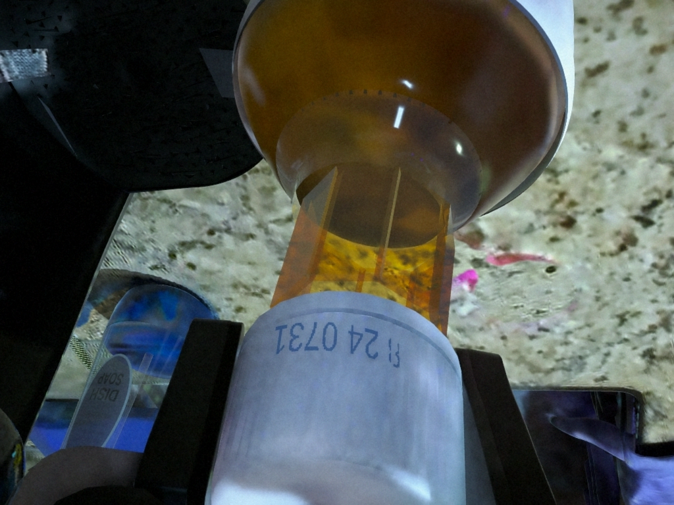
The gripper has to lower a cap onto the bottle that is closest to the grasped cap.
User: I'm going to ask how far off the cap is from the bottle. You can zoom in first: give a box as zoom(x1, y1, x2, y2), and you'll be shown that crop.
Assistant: zoom(180, 120, 550, 490)
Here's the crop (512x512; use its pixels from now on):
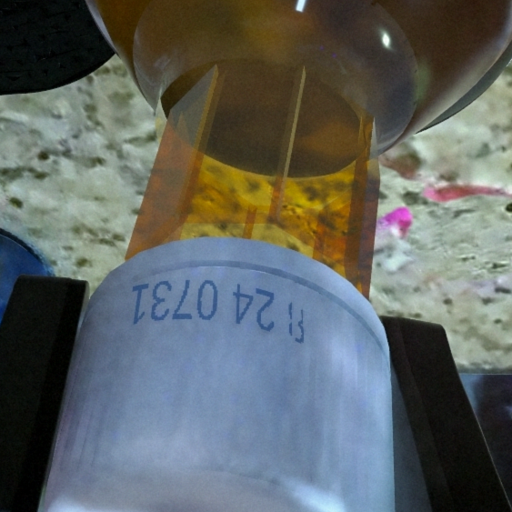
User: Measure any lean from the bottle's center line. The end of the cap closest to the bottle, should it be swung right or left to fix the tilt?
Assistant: It should be swung right.
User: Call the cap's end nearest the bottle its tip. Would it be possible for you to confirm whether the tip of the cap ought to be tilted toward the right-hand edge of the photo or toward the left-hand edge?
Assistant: It ought to be tilted toward the right-hand edge.
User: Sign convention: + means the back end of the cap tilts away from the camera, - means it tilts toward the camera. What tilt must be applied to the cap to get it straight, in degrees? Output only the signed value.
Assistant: +9
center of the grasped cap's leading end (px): x=233, y=352
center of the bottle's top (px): x=245, y=292
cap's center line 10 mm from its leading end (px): x=222, y=434
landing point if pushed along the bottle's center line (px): x=245, y=293
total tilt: 9 degrees
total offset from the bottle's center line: 0 mm
